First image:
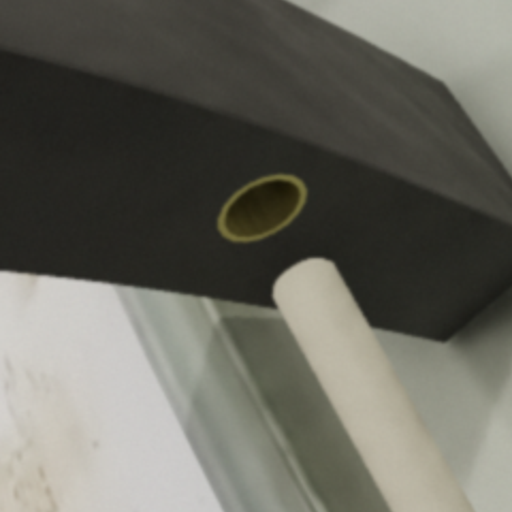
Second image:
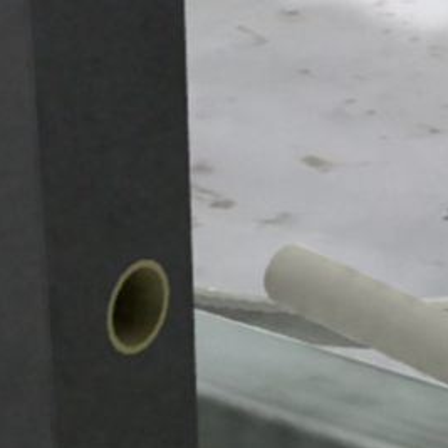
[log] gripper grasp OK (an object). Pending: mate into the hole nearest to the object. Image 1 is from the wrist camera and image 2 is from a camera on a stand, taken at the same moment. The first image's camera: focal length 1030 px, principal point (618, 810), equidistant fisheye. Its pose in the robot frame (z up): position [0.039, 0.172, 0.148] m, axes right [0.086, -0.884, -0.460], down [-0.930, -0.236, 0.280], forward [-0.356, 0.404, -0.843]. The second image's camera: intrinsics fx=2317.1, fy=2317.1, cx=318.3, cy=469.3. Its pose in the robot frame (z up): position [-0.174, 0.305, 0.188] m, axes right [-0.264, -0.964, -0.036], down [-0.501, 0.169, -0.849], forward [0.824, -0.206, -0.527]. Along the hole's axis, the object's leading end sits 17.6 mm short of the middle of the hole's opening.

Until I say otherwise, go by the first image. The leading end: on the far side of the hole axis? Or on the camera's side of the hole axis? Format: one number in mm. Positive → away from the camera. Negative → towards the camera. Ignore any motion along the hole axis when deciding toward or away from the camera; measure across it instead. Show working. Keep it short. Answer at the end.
The first image: leading end at (301, 276), hole at (262, 208)
The second image: leading end at (281, 270), hole at (138, 307)
Let g be the gap along the axis, d the offset away from the first image's camera, and s the offset to the right in the first image
s ≈ 0.0 mm
In the first image it looks 8.5 mm out along the axis: 0.79 g + 0.61 d = 8.5
In the second image it looks -8.8 mm across the axis (down is positive): 1.0 d - 0.03 s = -8.8
Solving: g = 17.6 mm, d = -8.8 mm
Answer: -8.8
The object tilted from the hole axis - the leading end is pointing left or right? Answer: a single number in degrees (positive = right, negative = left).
0
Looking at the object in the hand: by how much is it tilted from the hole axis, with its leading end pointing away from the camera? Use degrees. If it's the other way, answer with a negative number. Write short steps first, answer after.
If it were straight, the object would be seen about 57° from end-on
It's seen about 64° from end-on
Its tail end leans 64 - 57 = 7° away from the camera, so its leading end points towards the camera
Answer: -7
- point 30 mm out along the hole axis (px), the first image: (368, 396)
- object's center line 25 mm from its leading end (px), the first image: (411, 471)
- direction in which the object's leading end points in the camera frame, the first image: [-0.49, -0.86, -0.15]
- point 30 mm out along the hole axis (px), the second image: (349, 373)
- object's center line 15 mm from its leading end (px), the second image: (386, 319)
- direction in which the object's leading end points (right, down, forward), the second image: [-0.77, -0.40, 0.49]
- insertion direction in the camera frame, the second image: [-0.82, -0.28, 0.51]
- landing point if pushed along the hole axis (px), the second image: (160, 234)
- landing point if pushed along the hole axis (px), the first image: (240, 169)
